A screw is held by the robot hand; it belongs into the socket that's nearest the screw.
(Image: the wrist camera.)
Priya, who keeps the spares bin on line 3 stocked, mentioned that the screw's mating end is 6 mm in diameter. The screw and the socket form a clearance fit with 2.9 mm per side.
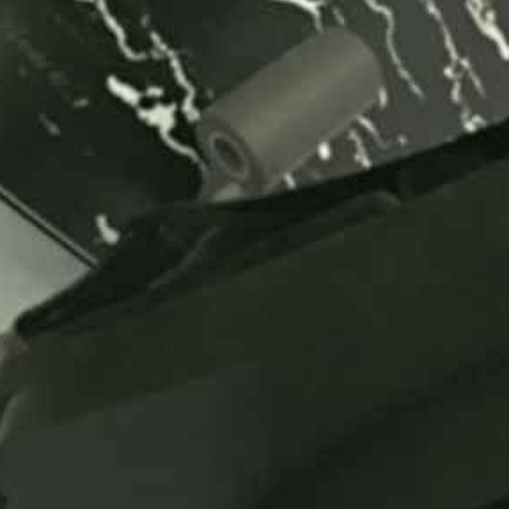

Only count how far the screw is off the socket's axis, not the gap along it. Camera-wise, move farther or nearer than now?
Farther
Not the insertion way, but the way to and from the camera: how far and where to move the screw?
2.1 mm farther from the camera
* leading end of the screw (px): [239, 191]
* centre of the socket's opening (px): [228, 155]
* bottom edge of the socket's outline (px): [243, 174]
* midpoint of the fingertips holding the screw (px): [186, 234]
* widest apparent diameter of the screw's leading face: 25 px
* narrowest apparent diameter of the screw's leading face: 9 px
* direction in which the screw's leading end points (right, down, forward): [0.72, -0.57, 0.40]
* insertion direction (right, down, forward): [0.73, -0.56, 0.40]
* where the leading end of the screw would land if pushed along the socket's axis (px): [252, 180]
